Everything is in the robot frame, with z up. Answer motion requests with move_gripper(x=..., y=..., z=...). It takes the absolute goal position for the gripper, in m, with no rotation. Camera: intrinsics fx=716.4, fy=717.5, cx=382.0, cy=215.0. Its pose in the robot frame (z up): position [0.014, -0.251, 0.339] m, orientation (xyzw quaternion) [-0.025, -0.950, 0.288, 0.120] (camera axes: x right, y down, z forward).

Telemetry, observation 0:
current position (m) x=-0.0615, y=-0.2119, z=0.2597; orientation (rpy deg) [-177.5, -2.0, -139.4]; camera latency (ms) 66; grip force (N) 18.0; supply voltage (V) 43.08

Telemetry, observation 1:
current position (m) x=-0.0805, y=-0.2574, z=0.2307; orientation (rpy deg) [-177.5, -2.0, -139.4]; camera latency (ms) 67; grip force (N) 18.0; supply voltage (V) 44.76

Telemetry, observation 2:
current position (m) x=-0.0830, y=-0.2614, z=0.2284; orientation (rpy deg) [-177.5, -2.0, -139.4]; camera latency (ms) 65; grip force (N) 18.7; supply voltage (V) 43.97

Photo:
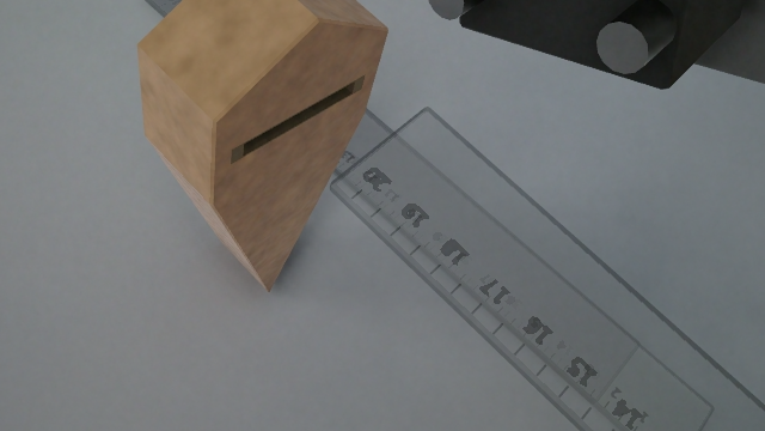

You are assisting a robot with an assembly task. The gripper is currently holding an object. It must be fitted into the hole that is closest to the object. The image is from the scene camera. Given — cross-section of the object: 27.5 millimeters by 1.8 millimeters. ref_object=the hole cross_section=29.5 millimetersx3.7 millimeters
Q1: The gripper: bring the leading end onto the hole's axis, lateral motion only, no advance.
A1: move_gripper(x=-0.0791, y=-0.2584, z=0.2242)
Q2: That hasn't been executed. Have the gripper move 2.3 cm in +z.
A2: move_gripper(x=-0.0830, y=-0.2614, z=0.2514)
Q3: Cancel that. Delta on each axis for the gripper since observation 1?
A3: x=-0.0025, y=-0.0040, z=-0.0023
